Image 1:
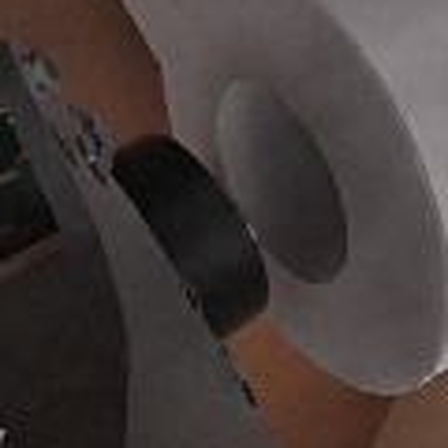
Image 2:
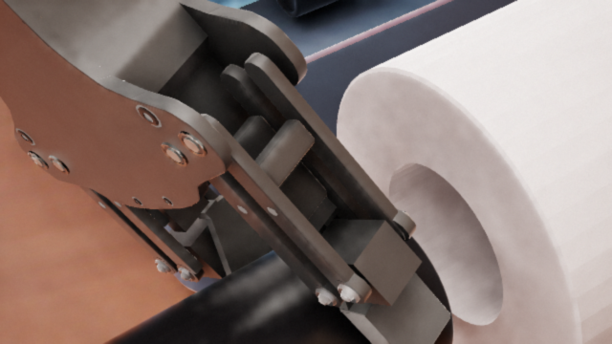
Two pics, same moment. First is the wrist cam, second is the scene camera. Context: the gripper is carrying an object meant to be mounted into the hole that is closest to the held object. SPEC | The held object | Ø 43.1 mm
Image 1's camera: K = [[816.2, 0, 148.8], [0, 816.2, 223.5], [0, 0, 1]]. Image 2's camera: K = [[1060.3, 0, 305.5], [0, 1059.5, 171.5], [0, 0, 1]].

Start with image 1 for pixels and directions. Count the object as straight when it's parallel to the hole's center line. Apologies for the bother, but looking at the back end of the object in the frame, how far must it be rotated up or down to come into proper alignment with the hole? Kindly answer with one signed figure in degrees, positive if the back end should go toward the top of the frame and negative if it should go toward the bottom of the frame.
+7°
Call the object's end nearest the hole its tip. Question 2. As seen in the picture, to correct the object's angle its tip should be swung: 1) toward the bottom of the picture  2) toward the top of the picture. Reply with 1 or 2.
1
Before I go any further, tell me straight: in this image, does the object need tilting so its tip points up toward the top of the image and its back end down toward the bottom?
No
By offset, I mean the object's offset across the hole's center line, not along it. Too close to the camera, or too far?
Too far.
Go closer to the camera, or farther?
Closer.
